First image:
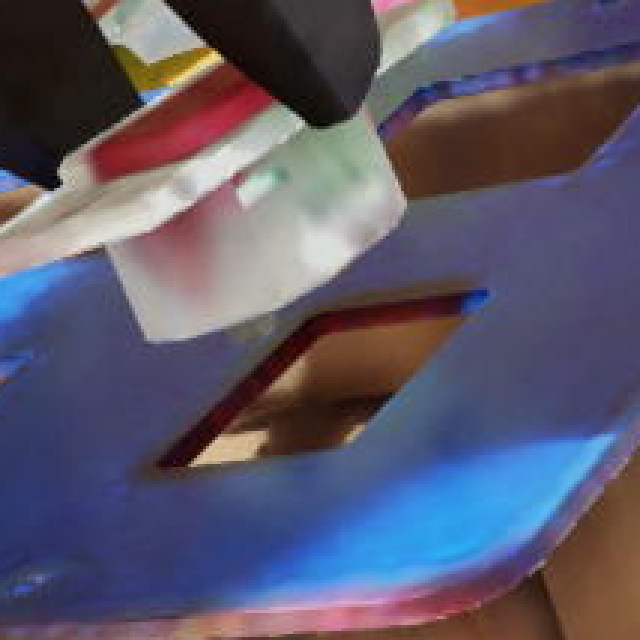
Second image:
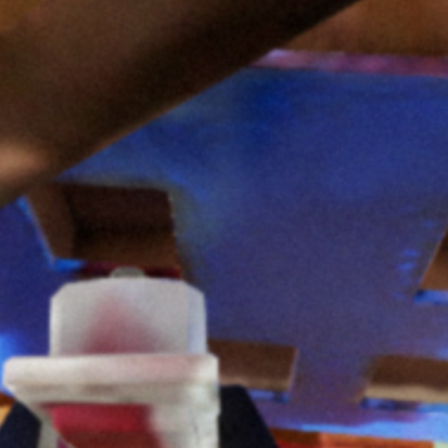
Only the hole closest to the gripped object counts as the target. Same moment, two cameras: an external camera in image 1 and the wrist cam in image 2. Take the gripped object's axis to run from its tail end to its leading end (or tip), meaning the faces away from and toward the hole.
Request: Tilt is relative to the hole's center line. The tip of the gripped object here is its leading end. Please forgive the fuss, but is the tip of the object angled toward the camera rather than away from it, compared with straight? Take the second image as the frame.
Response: Yes
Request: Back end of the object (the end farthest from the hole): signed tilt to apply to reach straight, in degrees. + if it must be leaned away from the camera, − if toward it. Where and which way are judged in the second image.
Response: -2°
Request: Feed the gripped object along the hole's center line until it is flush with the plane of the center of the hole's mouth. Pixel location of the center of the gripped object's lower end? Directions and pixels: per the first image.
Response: (313, 361)
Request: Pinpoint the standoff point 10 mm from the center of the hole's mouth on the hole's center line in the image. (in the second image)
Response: (95, 303)
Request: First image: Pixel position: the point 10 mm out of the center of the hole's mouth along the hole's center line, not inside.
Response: (292, 277)
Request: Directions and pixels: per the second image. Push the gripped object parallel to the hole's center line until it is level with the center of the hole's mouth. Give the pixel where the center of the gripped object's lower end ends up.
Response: (136, 249)
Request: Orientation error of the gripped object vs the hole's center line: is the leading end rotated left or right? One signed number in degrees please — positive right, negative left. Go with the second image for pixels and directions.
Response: -7
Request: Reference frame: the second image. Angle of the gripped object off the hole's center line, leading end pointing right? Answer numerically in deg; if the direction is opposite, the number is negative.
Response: -7
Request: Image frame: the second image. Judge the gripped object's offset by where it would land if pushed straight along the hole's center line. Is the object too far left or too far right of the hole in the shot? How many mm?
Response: Right, 5 mm
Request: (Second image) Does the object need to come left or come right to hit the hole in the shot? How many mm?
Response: Left, 5 mm
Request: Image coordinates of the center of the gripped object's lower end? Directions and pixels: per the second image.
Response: (131, 285)
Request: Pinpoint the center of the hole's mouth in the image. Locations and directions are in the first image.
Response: (328, 377)
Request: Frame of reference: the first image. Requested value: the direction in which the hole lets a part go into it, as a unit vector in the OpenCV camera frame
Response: [0.35, 0.89, 0.30]
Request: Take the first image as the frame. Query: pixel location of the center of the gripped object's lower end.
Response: (293, 306)
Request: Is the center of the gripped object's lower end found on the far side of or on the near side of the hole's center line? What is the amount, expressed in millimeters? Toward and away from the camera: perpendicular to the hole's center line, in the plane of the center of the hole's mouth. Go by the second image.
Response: Far side, 4 mm
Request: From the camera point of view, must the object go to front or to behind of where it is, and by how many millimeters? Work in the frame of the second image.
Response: To front, 4 mm
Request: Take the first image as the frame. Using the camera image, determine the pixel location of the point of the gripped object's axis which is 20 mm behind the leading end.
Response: (205, 107)
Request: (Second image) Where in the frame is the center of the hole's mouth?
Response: (104, 234)
